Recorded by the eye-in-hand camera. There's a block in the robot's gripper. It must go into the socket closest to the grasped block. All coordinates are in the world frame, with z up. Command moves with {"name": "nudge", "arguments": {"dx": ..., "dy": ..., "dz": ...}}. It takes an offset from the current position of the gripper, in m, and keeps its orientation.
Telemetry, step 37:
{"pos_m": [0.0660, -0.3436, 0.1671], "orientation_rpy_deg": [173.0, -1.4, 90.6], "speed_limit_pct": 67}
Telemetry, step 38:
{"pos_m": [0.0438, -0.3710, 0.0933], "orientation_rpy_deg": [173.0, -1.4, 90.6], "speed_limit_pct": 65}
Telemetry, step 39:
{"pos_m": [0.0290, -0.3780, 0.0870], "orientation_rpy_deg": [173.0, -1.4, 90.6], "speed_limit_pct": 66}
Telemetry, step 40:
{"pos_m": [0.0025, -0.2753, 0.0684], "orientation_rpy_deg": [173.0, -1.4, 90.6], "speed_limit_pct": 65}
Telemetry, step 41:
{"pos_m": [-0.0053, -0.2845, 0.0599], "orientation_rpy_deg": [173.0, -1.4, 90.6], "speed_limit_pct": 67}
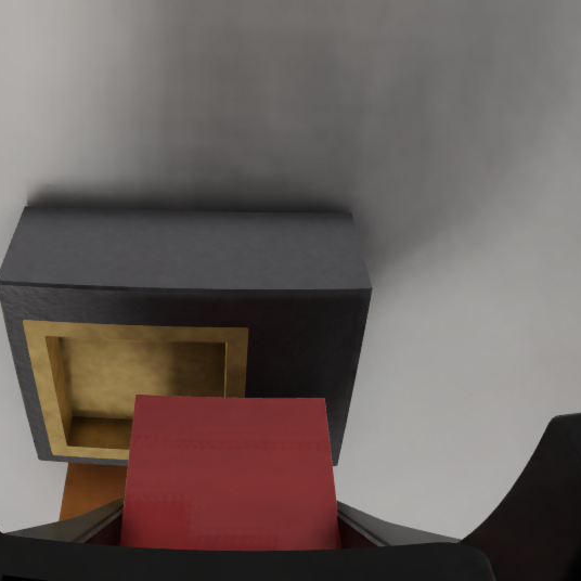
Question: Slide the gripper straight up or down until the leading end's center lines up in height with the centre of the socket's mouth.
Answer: {"name": "nudge", "arguments": {"dx": 0.0000, "dy": 0.0000, "dz": -0.0152}}
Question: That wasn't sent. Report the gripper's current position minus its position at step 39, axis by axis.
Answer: [-0.0343, 0.0935, -0.0271]
